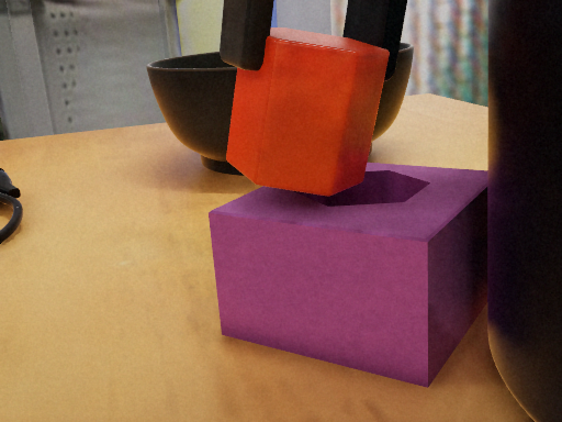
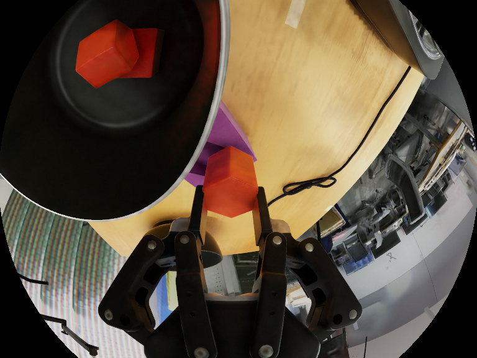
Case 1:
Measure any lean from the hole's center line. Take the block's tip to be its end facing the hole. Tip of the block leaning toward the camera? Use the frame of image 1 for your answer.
No
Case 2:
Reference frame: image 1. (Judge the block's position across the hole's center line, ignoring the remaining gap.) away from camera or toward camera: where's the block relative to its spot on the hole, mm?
toward camera, 7 mm
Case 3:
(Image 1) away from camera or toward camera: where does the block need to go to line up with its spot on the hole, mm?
away from camera, 7 mm
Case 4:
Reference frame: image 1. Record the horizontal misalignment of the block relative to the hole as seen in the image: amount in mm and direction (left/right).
20 mm left
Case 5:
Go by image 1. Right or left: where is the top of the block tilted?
right
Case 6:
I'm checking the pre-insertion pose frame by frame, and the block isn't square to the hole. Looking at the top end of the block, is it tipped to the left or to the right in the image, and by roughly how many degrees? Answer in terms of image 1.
To the right, about 13°
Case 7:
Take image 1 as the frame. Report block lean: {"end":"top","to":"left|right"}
{"end":"top","to":"right"}
